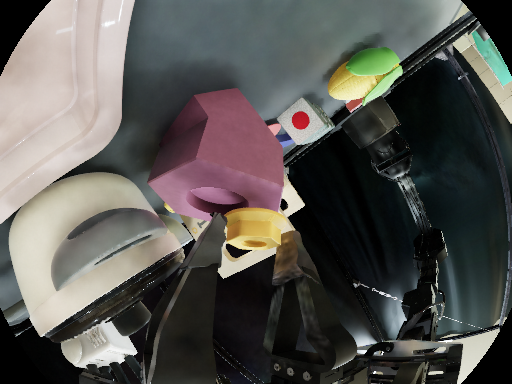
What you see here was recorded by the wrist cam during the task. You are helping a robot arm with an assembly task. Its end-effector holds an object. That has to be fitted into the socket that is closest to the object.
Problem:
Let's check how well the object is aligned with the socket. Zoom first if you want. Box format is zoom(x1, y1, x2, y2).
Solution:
zoom(120, 110, 360, 350)
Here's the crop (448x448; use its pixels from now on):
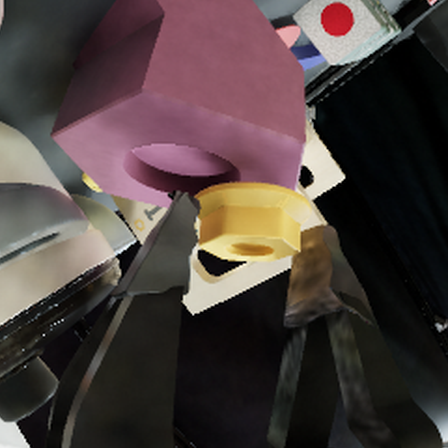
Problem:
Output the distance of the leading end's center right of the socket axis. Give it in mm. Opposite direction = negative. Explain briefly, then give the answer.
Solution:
Leading end at (251, 207), socket at (181, 174)
Gap along the axis ≈ 8.7 mm
Pushed straight in, it lands at (253, 180)
Its miss has a component of 72.4 px right
Scale that way ≈ 3.34 px/mm
Offset = 72.4 / 3.34 = 21.7 mm
=> 21.7
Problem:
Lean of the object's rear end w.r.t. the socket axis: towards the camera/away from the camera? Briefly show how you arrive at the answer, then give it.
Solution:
Leading end at (251, 207)
10 mm back along its center line: (249, 240)
If it were straight, that would be at (249, 240)
The difference has a component of 0.5 px towards the camera
At about 0.96 px/mm, that's 0.5 / 0.96 = 0.5 mm
Its rear end leans asin(0.5 / 10) = 3° that way, so its leading end points away from the camera
=> Towards
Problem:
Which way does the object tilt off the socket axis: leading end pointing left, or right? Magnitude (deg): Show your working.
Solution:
Leading end at (251, 207)
10 mm back along its center line: (249, 240)
If it were straight, that would be at (249, 240)
The difference has a component of 0.1 px right
At about 3.56 px/mm, that's 0.1 / 3.56 = 0.0 mm
Its rear end leans asin(0.0 / 10) = 0° that way
=> 0°
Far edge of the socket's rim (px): (183, 195)
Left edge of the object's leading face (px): (192, 201)
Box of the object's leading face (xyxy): [192, 180, 310, 227]
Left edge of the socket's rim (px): (123, 167)
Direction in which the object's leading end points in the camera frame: [0.04, -0.85, 0.52]
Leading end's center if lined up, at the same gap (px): (177, 201)
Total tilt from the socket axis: 3°
